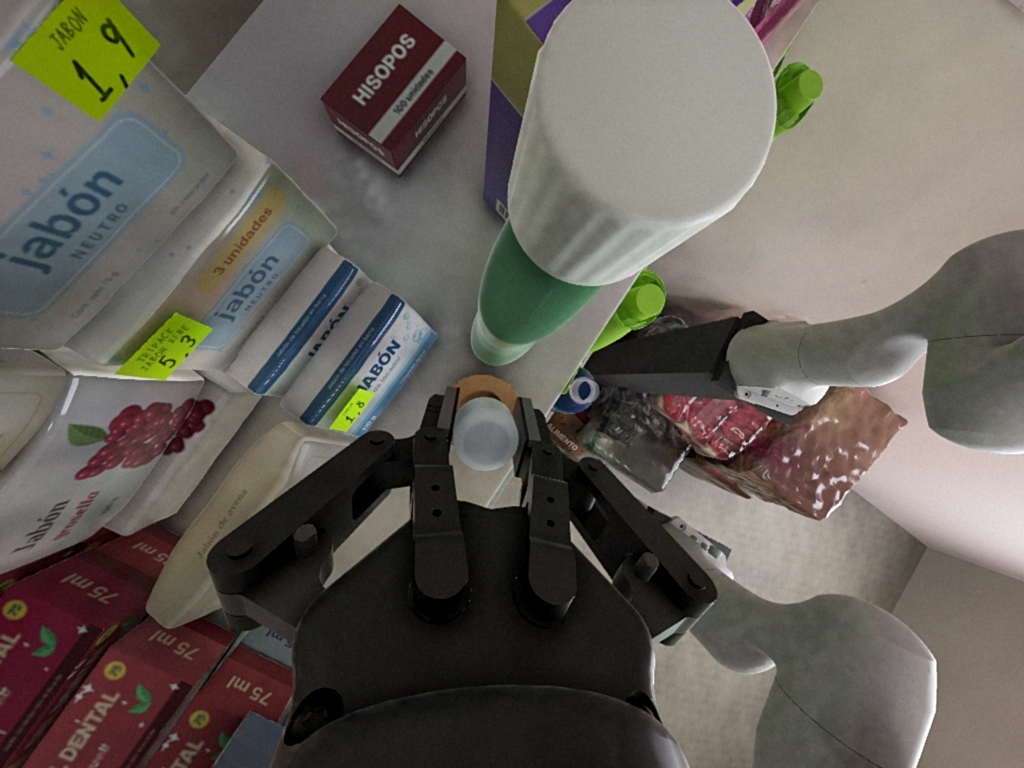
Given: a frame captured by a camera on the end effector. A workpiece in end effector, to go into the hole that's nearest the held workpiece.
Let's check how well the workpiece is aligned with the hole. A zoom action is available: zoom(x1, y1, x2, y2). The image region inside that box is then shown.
zoom(420, 380, 530, 490)
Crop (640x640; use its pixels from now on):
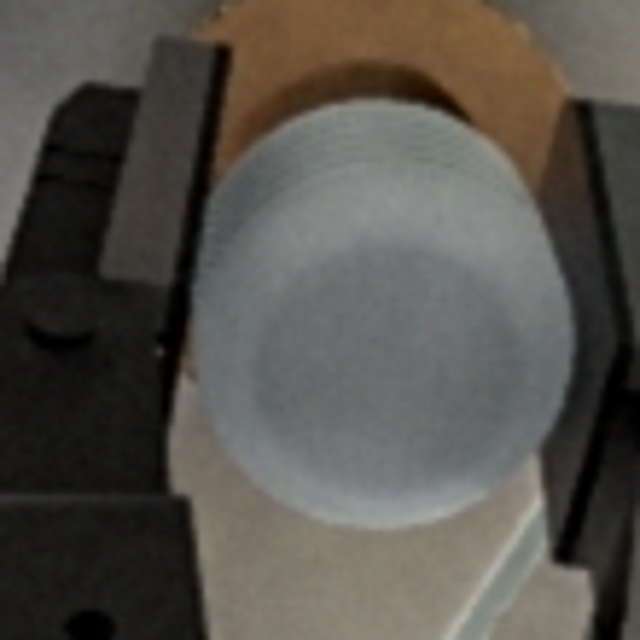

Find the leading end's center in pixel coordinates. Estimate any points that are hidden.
[371, 266]

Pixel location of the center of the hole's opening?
[362, 206]

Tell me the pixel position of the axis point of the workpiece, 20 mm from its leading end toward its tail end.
[382, 354]

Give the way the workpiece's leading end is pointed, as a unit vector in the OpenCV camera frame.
[-0.13, -0.22, 0.97]

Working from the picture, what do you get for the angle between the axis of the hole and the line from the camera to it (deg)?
7 deg

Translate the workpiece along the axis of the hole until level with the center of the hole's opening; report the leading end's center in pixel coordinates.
[346, 217]

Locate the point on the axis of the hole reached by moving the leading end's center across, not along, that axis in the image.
[390, 253]

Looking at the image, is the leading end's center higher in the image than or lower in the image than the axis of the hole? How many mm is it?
Lower, 1.1 mm

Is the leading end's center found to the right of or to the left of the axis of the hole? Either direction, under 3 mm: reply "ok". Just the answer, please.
ok

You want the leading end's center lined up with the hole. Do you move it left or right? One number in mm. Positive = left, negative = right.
-1.6

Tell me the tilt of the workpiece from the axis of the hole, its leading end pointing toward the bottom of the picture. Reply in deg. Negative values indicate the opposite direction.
-12

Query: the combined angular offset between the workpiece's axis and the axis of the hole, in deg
12 deg
